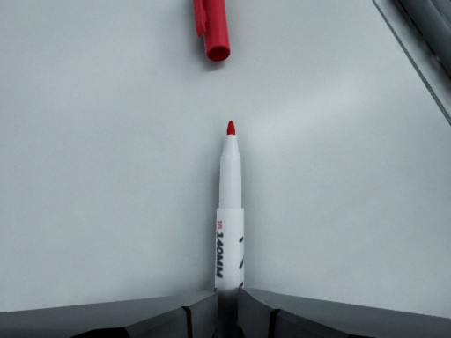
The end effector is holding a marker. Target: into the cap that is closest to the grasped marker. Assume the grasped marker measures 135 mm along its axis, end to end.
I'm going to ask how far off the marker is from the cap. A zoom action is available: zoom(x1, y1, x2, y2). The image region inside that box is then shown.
zoom(120, 0, 330, 210)
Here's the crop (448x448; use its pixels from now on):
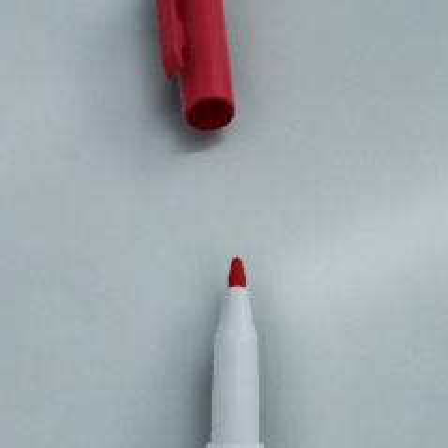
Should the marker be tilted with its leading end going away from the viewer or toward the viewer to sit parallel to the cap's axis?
toward
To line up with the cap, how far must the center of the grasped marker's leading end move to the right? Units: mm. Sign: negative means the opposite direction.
-1.7
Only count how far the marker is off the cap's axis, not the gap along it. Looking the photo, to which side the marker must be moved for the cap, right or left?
Left
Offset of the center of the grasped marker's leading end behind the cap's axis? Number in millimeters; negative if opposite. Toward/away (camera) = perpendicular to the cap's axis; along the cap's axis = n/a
-2.7
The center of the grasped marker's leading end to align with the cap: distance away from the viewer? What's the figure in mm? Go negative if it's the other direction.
2.7
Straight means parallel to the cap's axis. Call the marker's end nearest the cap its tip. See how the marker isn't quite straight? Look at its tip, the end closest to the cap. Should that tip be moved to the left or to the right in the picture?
Left
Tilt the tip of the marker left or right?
Left
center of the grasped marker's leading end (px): (236, 257)
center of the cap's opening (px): (209, 115)
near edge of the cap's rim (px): (207, 99)
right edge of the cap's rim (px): (232, 111)
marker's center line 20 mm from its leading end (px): (235, 359)
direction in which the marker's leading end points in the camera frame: [0.01, -0.98, 0.18]
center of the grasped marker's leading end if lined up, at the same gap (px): (228, 263)
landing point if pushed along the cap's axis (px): (216, 104)
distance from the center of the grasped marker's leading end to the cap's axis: 3.2 mm
